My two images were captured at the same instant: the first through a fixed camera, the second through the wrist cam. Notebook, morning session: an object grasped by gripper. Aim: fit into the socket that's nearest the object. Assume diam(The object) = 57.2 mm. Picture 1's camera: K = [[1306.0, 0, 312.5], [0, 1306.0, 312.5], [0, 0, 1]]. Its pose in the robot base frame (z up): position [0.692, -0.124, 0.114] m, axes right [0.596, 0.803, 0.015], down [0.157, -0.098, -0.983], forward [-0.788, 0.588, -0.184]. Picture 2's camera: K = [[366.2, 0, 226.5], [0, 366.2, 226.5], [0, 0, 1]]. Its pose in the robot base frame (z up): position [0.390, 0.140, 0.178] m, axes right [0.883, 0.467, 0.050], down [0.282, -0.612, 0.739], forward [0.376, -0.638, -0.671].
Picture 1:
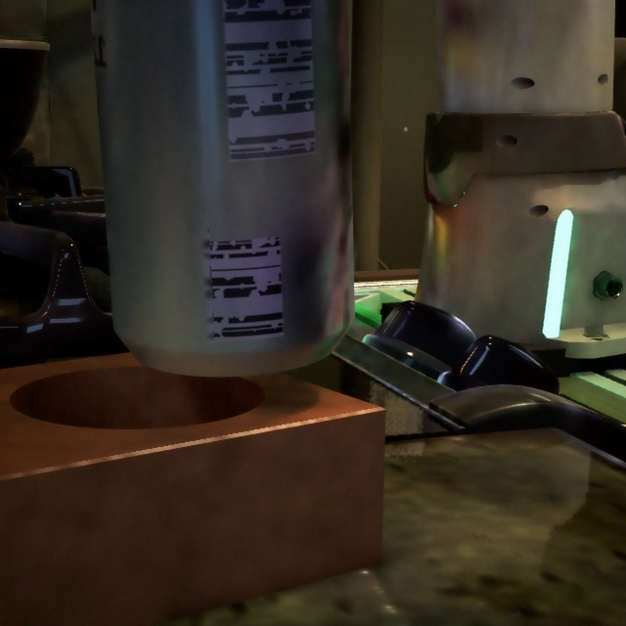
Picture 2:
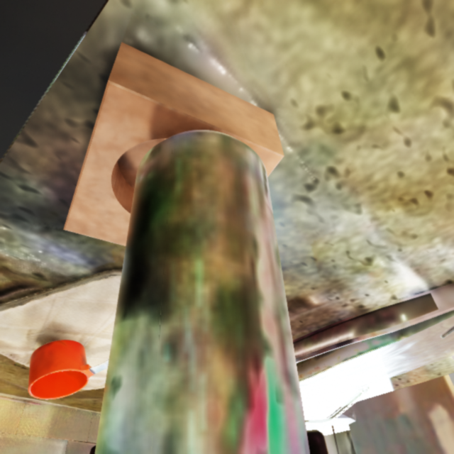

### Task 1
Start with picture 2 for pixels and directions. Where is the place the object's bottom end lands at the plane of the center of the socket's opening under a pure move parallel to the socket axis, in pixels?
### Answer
[202, 159]
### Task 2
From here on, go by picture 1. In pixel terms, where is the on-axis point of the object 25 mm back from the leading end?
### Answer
[231, 244]
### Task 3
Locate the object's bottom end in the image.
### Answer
[236, 346]
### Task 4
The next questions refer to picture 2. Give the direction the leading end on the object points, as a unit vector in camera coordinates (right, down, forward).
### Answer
[-0.04, -0.80, 0.60]
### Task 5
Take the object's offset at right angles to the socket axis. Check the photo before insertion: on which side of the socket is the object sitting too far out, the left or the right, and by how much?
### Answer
The right, 14.4 mm
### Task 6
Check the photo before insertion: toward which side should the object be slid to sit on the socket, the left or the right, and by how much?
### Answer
The left, 14.4 mm
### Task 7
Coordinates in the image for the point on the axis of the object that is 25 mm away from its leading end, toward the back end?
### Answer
[202, 216]
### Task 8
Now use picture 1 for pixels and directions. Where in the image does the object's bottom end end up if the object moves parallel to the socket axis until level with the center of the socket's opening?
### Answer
[235, 387]
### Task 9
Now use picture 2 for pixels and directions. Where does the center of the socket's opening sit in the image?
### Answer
[171, 188]
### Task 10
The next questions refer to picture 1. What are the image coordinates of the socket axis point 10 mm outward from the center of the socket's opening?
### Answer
[138, 353]
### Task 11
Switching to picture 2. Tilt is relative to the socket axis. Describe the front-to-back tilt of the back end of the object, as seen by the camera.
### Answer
Leaning away from the camera
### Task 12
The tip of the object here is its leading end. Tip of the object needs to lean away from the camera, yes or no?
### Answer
Yes
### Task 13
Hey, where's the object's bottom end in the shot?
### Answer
[202, 173]
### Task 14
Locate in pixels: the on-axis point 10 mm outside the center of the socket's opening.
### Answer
[170, 202]
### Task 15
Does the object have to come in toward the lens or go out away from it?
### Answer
out
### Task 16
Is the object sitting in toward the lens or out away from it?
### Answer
in
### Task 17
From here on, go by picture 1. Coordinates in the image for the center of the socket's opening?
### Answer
[139, 394]
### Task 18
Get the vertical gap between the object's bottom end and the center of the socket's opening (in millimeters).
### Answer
10.1 mm
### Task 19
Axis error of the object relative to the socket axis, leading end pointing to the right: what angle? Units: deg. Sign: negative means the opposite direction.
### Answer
3
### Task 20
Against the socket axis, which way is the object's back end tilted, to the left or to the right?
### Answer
Left
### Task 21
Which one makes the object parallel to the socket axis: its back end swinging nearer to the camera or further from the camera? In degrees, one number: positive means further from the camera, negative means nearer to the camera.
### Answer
4
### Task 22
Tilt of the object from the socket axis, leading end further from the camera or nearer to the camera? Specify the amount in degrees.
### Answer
Further, 4°
